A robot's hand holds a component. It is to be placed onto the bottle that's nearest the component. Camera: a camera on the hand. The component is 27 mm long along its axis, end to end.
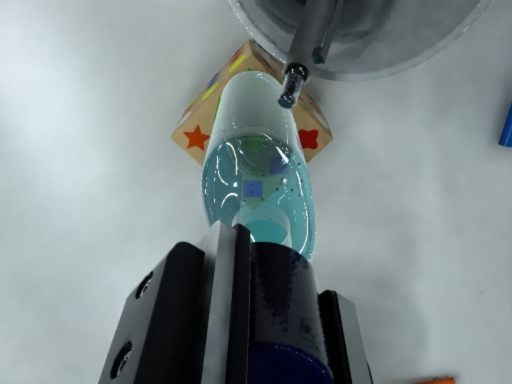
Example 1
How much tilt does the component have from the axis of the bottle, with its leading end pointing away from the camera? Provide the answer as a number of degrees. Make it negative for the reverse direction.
-6

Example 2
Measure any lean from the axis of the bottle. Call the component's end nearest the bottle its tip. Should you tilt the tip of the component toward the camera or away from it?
away

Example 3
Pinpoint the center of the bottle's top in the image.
(260, 226)

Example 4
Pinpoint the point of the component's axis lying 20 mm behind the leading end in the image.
(262, 362)

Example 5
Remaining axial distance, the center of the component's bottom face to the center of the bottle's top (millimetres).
23.7 mm

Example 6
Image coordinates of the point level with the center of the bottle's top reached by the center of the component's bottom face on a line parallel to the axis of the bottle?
(260, 227)

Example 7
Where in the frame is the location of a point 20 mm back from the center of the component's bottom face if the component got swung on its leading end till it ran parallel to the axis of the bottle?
(262, 354)
